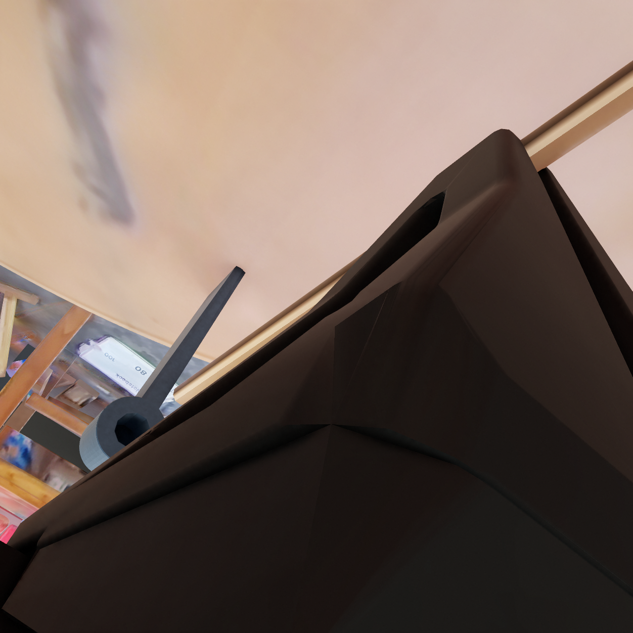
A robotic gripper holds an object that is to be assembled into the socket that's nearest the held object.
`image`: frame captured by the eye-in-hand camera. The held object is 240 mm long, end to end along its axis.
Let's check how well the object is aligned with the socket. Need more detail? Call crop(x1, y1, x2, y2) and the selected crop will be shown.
crop(60, 340, 230, 510)
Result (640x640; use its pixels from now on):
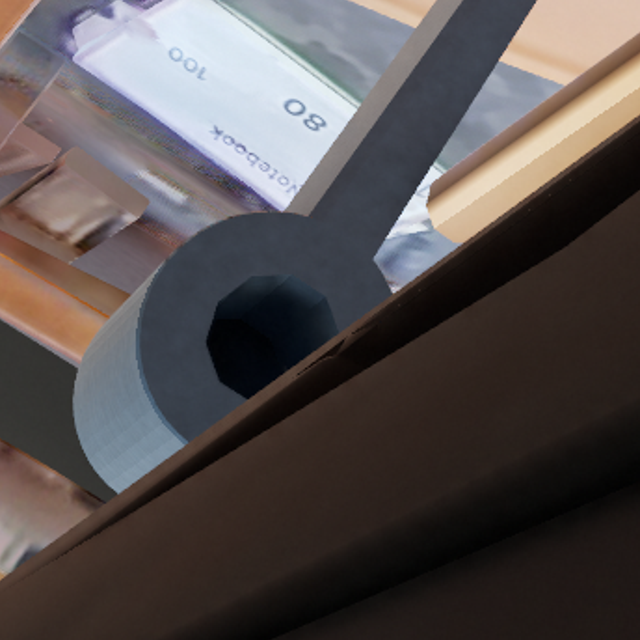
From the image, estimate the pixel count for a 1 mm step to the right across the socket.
12.5
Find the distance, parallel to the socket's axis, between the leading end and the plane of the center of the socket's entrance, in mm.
26.7 mm
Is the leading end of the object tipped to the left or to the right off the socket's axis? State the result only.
left
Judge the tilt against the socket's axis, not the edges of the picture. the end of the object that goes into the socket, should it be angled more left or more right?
right
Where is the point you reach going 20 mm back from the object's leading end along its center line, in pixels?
(577, 127)
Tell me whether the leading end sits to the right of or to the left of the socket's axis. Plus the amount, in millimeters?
right, 7.0 mm
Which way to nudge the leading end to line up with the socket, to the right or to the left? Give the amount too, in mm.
left, 7.0 mm
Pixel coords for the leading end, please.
(457, 210)
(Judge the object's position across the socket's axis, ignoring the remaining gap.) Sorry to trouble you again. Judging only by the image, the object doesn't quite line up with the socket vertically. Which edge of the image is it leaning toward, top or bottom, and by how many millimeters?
Top, 5.6 mm
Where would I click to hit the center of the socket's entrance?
(273, 338)
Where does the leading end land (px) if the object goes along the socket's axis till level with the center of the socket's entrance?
(365, 278)
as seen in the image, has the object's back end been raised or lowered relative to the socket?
it's been raised.
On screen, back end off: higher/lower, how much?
Higher, 5°
